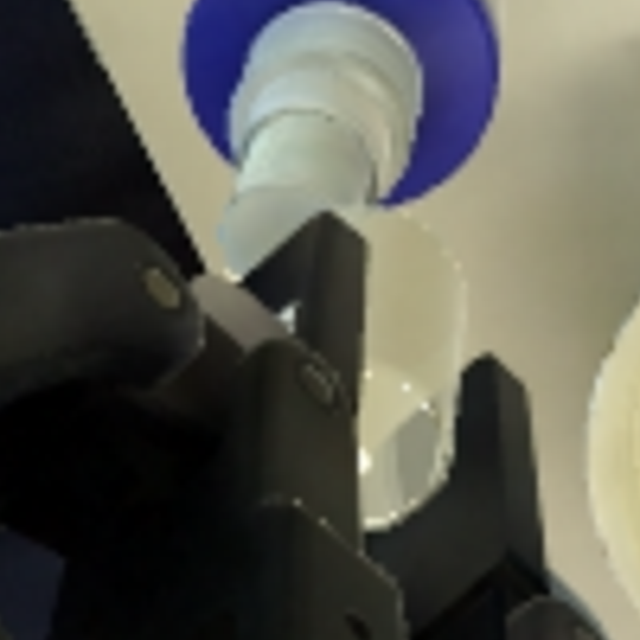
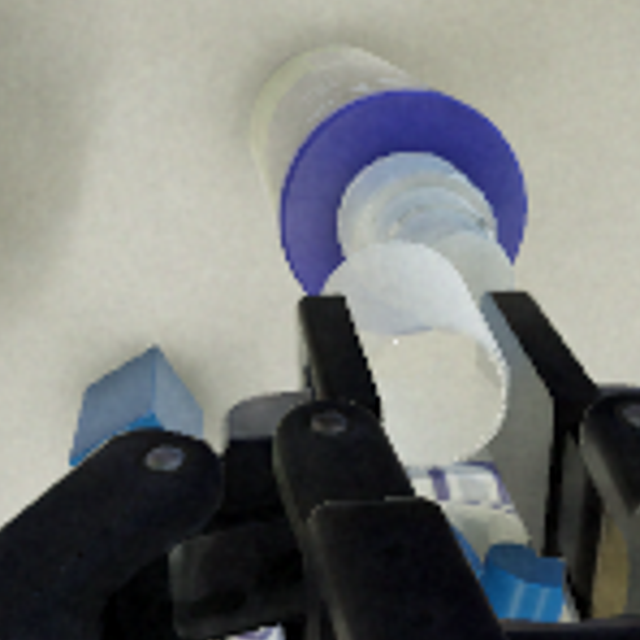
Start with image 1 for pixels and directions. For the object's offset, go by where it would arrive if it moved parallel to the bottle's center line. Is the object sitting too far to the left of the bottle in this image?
No
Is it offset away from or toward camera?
Away
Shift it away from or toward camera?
Toward
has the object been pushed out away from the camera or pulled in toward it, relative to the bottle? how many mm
pushed out away from the camera, 2.7 mm
